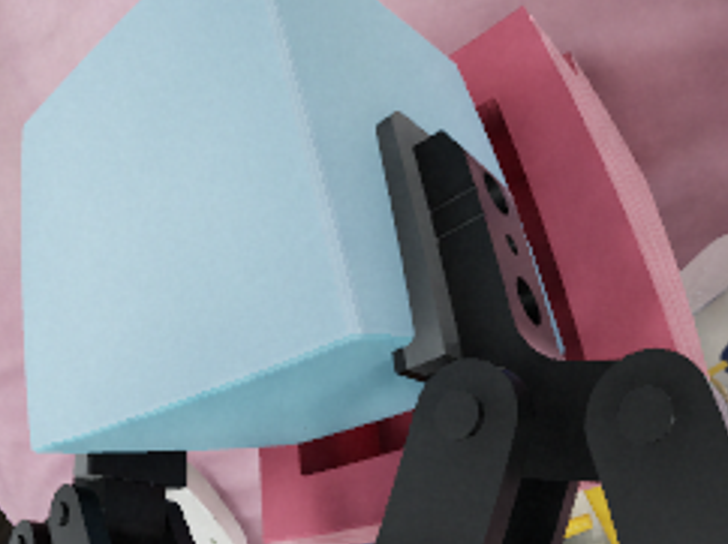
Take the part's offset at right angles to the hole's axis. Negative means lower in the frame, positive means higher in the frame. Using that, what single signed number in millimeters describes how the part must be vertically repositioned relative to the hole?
-3.1 mm
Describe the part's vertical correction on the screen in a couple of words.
Move it down
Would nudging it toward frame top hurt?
Yes
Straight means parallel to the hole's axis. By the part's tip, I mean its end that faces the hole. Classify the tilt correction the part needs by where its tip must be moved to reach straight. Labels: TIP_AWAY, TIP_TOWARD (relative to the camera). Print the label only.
TIP_TOWARD
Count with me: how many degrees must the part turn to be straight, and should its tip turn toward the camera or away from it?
8 degrees, toward the camera.
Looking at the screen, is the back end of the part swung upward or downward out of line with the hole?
downward
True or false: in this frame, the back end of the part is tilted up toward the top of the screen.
False
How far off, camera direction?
4.6 mm too far from the camera.
